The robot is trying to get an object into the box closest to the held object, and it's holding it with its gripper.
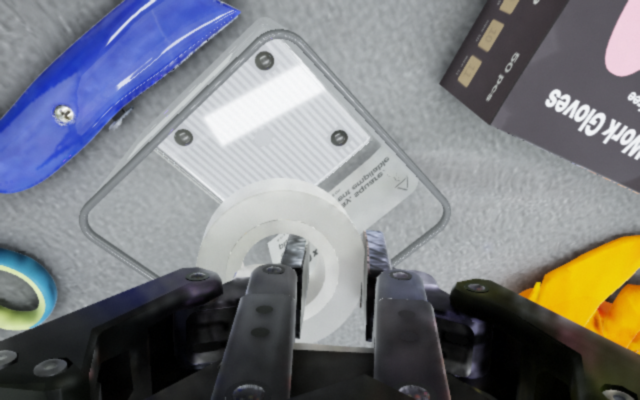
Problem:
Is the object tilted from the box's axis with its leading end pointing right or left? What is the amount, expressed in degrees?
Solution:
Right, 1°
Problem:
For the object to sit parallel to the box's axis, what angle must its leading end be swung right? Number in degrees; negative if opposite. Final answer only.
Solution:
-1
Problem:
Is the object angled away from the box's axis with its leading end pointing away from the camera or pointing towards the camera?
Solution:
Away
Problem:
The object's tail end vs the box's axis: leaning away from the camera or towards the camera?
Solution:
Towards
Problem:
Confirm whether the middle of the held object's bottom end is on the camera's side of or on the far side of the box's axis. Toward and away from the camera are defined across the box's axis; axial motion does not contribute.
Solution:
Far side
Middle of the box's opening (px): [275, 220]
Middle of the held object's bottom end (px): [280, 253]
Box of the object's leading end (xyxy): [201, 177, 356, 323]
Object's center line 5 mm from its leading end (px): [281, 258]
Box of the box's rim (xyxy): [74, 26, 454, 357]
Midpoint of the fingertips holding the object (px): [335, 260]
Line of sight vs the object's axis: 20°
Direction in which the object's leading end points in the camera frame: [-0.11, -0.25, 0.96]
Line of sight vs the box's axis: 32°
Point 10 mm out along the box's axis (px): [277, 236]
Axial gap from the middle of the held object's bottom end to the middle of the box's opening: 8.4 mm
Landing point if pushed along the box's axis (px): [278, 239]
